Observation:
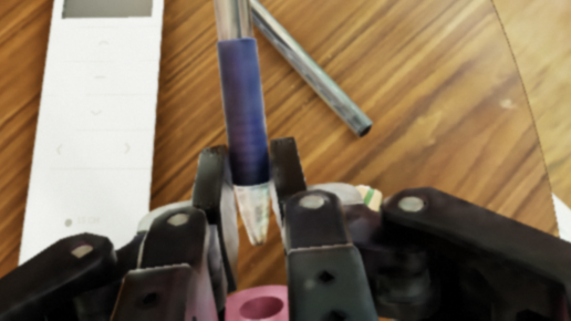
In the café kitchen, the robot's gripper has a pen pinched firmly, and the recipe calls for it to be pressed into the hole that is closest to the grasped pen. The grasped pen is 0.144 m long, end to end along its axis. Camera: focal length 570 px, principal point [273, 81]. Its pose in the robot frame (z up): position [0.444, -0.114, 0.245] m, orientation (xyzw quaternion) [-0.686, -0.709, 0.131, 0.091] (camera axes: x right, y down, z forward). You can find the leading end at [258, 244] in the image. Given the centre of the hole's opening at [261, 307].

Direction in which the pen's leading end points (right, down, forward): [0.10, 0.98, 0.16]

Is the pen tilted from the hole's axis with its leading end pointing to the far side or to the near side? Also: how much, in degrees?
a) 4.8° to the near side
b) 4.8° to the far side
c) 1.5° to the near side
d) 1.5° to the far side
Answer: b

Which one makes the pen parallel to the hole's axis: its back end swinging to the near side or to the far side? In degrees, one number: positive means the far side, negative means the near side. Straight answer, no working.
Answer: 4.8
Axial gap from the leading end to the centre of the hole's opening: 15.9 mm
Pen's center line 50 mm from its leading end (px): [239, 67]

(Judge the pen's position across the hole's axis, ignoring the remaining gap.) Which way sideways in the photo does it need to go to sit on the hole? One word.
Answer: left

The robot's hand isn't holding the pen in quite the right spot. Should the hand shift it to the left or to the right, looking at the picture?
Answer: It should shift it to the left.

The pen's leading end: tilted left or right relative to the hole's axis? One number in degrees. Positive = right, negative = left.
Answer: -1.2

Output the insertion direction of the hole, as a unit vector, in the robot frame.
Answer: [0.91, 0.15, -0.39]
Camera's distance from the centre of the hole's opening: 16.7 cm
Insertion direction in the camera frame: [0.13, 0.99, 0.08]
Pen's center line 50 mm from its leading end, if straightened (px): [234, 66]

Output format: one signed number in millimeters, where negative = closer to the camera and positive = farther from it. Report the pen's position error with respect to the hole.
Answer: 4.9

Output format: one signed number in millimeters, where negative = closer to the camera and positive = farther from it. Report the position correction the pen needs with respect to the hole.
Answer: -4.9

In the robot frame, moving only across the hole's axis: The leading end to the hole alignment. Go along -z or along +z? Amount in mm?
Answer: +z, 4.6 mm

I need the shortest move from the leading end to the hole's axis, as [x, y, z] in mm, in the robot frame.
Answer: [2.1, -0.9, 4.6]

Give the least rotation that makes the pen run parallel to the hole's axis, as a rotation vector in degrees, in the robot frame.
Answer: [1, -4, 1]
